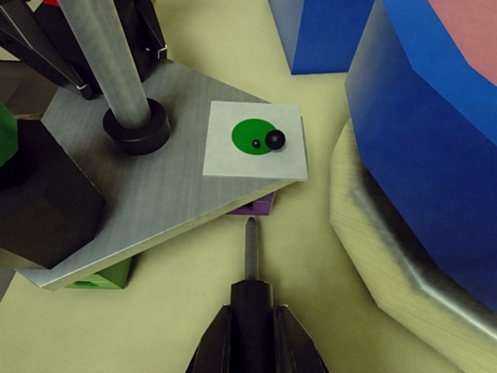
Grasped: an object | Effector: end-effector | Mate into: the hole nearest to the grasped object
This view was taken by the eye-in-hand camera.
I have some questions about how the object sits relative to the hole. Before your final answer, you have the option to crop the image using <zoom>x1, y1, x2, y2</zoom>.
<zoom>190, 170, 320, 300</zoom>
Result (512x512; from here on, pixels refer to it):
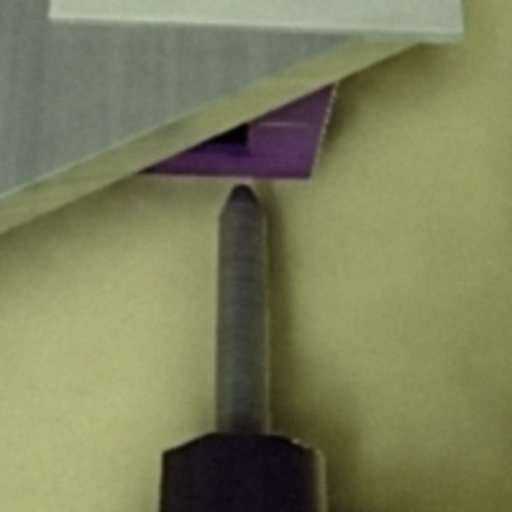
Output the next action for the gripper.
Tilt the object's rear end 9.7° away from the camera, pivoting on its leading end. Move the object 2.5 mm left and 1.8 mm toward the camera. Then guide it straight in.
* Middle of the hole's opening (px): [219, 136]
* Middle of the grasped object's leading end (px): [242, 187]
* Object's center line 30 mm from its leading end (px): [241, 470]
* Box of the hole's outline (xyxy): [190, 121, 249, 150]
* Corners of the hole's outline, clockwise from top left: [190, 121], [249, 123], [247, 150], [191, 148]
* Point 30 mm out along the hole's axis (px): [211, 424]
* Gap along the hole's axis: 5.1 mm
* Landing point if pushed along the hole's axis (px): [242, 144]
